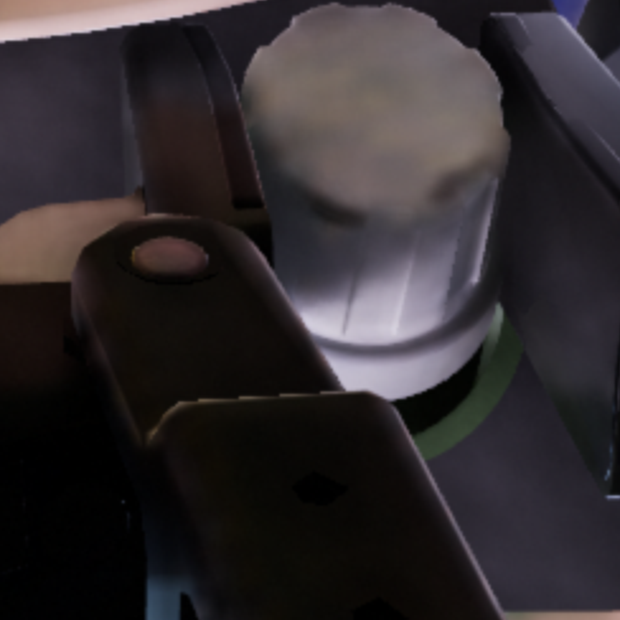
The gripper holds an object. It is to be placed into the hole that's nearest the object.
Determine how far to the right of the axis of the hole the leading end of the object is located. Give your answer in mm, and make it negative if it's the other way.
+0.1

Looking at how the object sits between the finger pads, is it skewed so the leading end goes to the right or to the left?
right

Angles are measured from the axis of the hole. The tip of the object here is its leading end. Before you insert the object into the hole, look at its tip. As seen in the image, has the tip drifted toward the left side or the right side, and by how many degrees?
The left side, 4 degrees

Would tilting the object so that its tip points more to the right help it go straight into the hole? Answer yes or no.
yes

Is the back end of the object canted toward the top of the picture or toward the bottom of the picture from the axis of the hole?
up

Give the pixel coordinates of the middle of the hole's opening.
x=339, y=280

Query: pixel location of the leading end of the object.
x=345, y=263

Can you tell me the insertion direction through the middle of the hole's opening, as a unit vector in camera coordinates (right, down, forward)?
[0.12, 0.38, 0.92]

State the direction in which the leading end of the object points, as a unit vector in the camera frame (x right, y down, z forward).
[0.05, 0.61, 0.79]

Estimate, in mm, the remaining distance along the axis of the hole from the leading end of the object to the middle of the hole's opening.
Unclear from nearly end-on: about 0 to 19 mm. A side view would help.

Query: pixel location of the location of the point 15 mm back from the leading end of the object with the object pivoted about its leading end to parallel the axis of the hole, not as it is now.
x=356, y=220

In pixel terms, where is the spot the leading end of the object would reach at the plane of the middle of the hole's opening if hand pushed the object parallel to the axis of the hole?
x=341, y=279

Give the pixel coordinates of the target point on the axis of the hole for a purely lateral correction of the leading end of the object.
x=343, y=264
